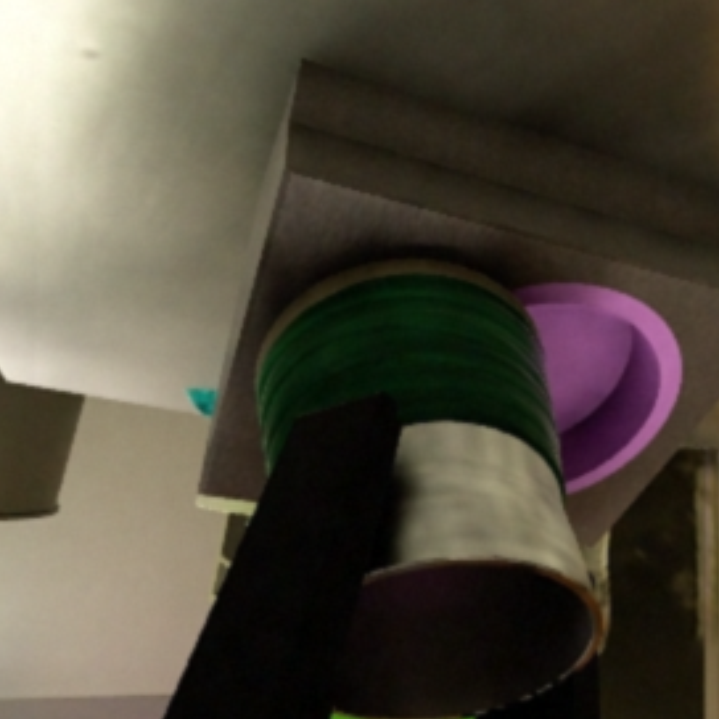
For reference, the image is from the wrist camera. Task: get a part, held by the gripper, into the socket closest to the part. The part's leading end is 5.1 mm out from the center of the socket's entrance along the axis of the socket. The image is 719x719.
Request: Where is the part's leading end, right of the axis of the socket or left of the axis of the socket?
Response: Left
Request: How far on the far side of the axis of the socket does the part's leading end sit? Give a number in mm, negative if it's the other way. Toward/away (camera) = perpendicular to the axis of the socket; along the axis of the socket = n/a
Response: -25.0
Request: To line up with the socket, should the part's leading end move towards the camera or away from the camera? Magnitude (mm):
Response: Away, 25.0 mm
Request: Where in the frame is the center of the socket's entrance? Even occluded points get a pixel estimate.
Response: (529, 410)
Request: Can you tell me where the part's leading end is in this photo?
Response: (400, 379)
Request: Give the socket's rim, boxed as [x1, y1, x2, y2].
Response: [399, 303, 660, 495]
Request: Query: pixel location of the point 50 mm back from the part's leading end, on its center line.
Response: (438, 627)
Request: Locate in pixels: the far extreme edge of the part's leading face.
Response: (434, 467)
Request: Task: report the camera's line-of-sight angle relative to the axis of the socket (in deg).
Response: 48°
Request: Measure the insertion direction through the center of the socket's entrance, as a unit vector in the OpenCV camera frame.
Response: [-0.08, -0.57, 0.82]
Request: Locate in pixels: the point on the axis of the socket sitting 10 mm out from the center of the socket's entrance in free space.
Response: (543, 444)
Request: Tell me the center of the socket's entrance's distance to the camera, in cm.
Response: 14.6 cm
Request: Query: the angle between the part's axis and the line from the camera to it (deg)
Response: 43°
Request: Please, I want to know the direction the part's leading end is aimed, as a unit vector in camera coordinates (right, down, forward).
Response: [-0.07, -0.57, 0.82]
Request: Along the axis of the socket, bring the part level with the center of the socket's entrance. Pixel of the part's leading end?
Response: (397, 363)
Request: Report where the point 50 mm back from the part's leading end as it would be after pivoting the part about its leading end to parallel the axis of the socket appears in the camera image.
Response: (444, 626)
